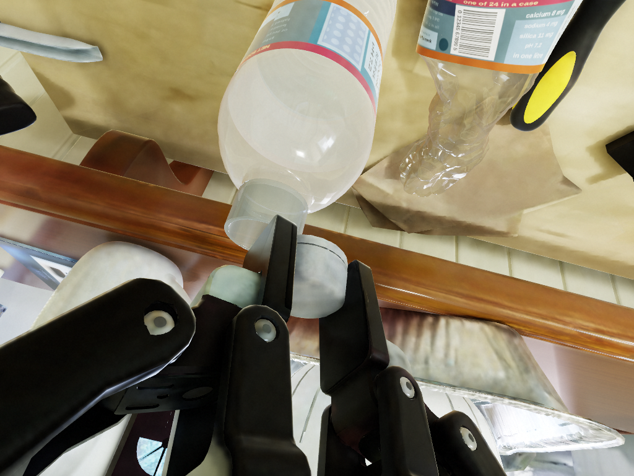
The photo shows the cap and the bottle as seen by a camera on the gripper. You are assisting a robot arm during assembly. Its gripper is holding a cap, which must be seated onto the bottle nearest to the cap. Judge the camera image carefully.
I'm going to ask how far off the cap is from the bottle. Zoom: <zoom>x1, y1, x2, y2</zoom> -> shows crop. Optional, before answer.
<zoom>160, 100, 450, 390</zoom>
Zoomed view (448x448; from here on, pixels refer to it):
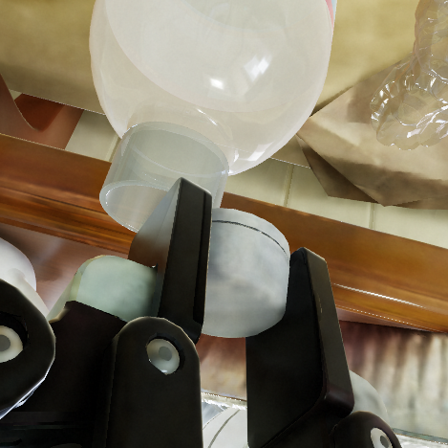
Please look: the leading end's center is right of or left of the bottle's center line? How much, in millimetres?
right, 17 mm
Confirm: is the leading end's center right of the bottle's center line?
yes
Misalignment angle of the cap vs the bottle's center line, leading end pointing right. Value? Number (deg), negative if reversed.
-2
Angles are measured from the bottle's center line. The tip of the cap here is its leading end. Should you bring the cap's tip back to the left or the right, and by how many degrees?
The right, 2°
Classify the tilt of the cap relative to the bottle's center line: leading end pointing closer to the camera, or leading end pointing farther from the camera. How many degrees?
farther, 11°
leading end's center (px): (228, 247)
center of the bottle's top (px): (156, 215)
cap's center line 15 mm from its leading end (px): (218, 307)
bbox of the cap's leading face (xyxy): [168, 207, 289, 281]
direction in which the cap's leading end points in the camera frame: [0.12, -0.75, 0.65]
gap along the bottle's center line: 4 mm
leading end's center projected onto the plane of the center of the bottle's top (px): (232, 233)
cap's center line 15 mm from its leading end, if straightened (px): (213, 312)
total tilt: 11°
